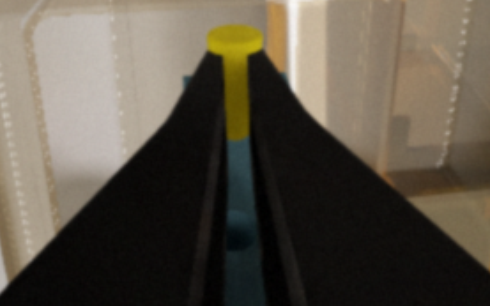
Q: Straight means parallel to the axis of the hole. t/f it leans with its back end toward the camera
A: false
